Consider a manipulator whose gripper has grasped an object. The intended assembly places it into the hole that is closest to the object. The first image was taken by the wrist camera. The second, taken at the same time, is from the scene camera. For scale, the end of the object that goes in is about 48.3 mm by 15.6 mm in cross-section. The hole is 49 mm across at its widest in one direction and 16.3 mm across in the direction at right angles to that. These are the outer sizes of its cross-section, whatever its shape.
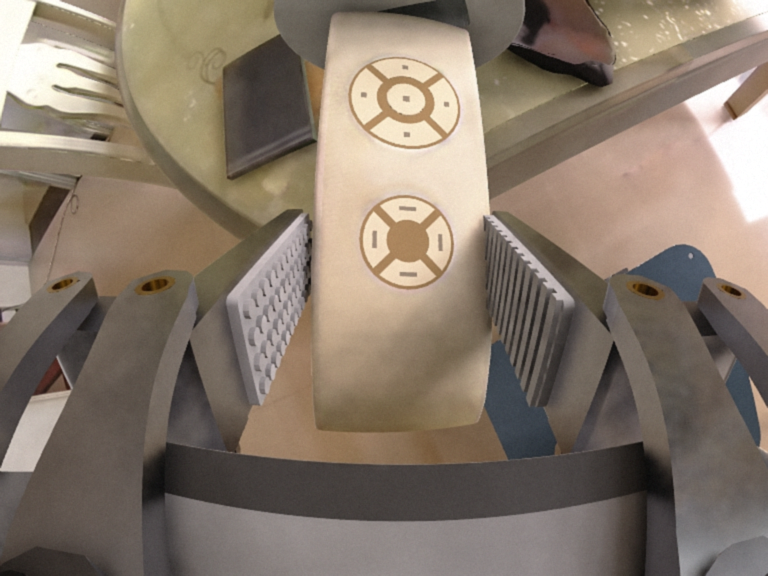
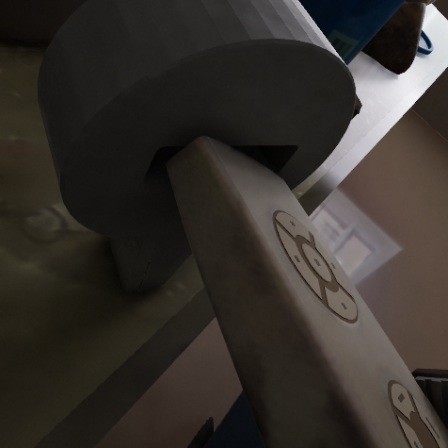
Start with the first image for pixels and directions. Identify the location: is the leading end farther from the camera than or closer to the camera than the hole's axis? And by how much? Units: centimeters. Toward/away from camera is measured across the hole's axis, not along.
closer, 0.03 cm
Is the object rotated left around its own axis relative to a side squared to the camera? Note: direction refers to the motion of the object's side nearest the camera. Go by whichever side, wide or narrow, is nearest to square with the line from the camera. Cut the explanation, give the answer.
no
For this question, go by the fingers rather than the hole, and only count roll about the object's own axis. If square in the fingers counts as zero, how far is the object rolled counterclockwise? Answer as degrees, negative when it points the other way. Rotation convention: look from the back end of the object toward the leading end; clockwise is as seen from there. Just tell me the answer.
-10
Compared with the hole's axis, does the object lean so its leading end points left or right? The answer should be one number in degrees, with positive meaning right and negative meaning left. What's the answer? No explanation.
1
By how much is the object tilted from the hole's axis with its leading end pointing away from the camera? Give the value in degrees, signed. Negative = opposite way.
2
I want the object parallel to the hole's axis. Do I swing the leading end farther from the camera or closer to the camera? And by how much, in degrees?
closer, 2°
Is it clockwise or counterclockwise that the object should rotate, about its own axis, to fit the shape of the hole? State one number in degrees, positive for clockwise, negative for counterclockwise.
-28
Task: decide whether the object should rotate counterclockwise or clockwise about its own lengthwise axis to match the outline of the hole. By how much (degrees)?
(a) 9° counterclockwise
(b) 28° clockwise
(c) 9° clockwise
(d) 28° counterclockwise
d
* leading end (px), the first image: [399, 25]
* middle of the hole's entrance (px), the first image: [399, 22]
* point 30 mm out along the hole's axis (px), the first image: [401, 88]
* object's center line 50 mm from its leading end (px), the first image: [400, 146]
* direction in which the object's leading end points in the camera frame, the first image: [0.01, -1.00, 0.06]
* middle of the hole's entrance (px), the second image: [228, 163]
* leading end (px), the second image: [231, 168]
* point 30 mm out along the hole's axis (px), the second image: [270, 249]
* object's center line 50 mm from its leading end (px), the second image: [311, 323]
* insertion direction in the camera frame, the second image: [-0.44, -0.79, 0.42]
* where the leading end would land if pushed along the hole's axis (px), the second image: [228, 162]
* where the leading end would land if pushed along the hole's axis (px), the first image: [399, 21]
